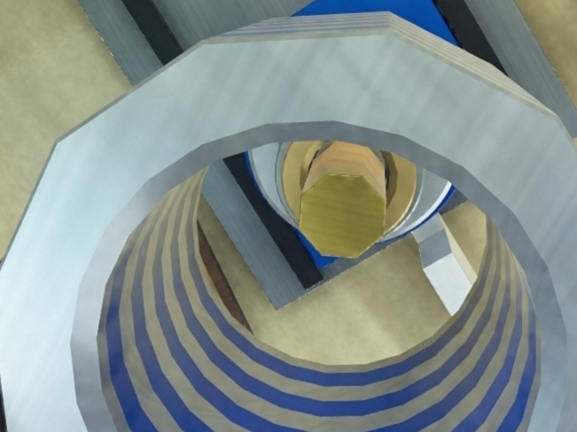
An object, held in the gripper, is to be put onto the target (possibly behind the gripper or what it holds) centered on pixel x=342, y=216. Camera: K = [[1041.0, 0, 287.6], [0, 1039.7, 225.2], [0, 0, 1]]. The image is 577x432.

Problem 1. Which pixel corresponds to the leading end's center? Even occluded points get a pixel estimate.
(340, 225)
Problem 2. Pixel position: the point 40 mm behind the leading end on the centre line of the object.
(317, 348)
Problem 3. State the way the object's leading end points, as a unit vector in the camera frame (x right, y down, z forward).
[0.09, -0.23, 0.97]
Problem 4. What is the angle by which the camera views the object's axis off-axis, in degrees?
13°
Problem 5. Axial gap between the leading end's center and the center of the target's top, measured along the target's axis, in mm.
Hard to tell when looking along the axis: roughly 14 to 29 mm. A look from the side would help.
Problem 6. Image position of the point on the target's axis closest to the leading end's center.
(336, 259)
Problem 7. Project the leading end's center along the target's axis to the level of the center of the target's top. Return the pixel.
(345, 188)
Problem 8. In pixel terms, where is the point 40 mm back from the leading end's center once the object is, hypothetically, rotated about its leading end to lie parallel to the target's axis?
(323, 342)
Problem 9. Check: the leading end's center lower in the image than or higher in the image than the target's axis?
Higher
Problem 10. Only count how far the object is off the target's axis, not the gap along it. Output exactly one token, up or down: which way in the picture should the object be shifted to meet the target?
down
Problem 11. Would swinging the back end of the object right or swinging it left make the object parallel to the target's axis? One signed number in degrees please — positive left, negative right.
-1
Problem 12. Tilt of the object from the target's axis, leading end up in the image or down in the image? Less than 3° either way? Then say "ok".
ok
